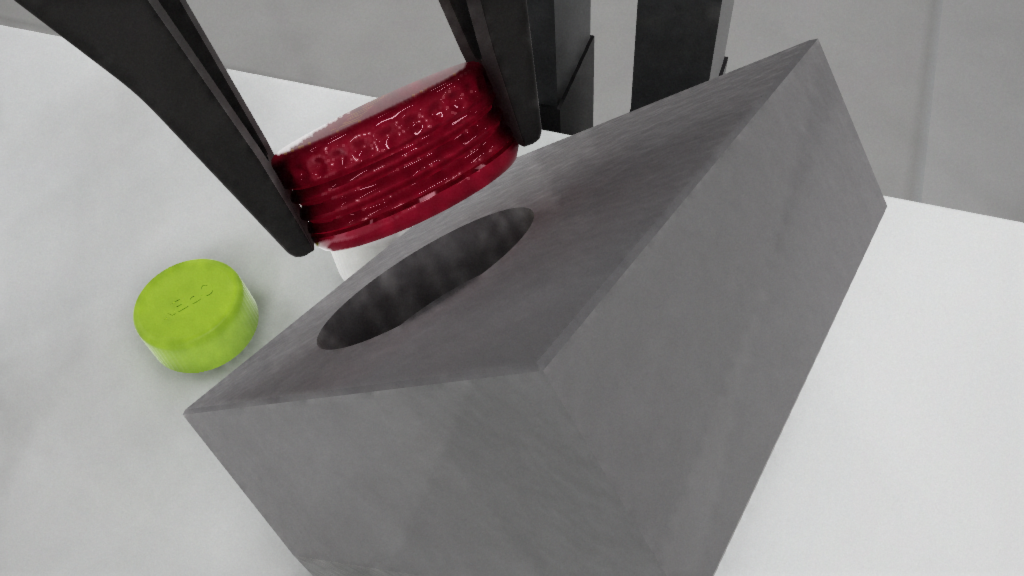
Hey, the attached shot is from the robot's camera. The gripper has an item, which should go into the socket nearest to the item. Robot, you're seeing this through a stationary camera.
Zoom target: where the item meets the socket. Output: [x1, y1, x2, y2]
[280, 0, 720, 440]
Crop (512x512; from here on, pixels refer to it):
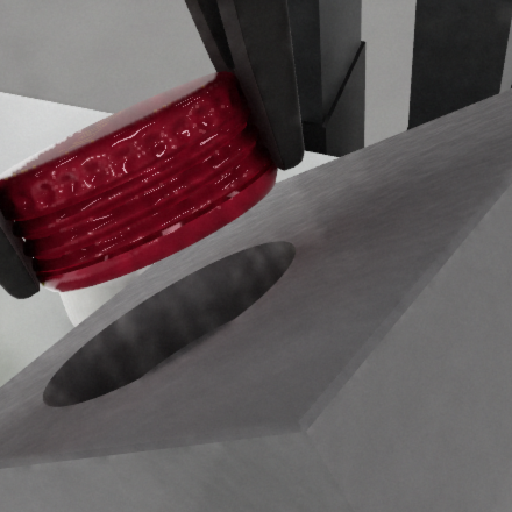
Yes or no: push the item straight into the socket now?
No. Swing the item's back end 5° to the left and 3° further from the camera, pivoting on its leading end. Shift the item 6.0 mm to the left. Then guide it straight in.
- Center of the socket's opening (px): (168, 318)
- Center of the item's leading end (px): (162, 232)
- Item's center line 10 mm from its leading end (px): (131, 169)
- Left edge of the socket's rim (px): (42, 396)
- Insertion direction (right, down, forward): [0.49, 0.82, 0.29]
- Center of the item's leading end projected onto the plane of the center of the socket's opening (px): (202, 297)
